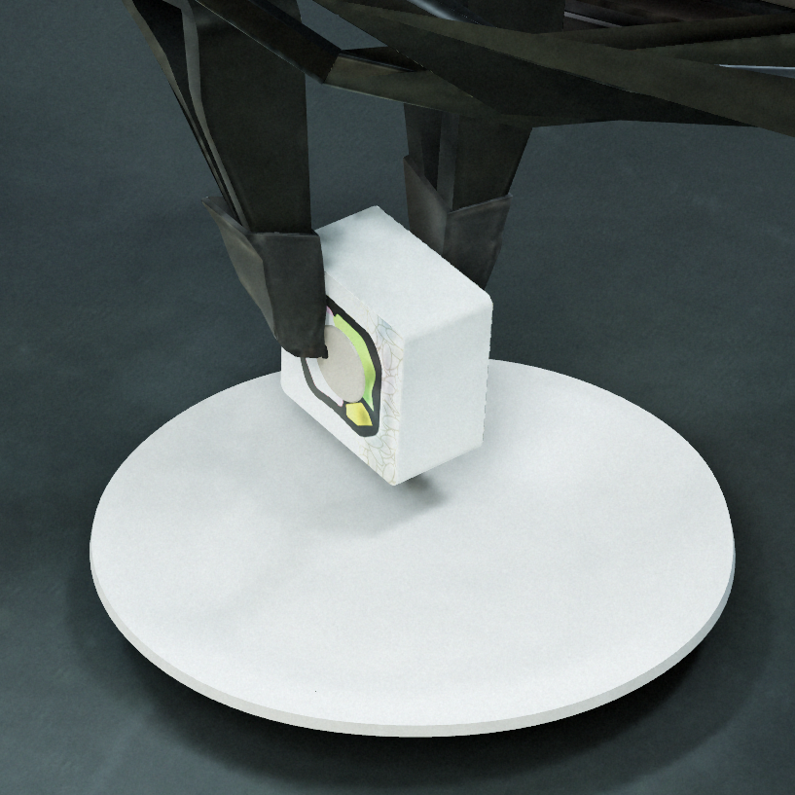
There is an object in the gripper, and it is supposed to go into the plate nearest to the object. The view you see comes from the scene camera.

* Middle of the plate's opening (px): [414, 528]
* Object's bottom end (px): [380, 419]
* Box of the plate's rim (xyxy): [105, 362, 721, 718]
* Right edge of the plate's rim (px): [726, 524]
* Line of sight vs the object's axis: 51.3 degrees
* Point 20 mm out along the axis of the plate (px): [414, 440]
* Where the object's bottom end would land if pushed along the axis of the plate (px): [380, 432]

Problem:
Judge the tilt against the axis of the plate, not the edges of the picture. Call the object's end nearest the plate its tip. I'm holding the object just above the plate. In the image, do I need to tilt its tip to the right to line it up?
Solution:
Yes

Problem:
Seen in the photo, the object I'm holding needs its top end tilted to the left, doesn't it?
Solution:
Yes

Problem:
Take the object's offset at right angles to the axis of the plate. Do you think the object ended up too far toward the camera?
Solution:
No

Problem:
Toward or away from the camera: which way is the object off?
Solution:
Away from the camera

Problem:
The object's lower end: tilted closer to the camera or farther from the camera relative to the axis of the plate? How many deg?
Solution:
Farther, 5.0 degrees

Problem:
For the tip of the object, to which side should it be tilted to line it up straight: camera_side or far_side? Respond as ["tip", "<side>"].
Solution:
["tip", "camera_side"]

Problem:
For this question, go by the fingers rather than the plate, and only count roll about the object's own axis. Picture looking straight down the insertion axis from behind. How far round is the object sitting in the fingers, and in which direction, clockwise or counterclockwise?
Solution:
18.1° counterclockwise

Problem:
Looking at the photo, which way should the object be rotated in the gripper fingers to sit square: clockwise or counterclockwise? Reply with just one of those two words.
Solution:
clockwise
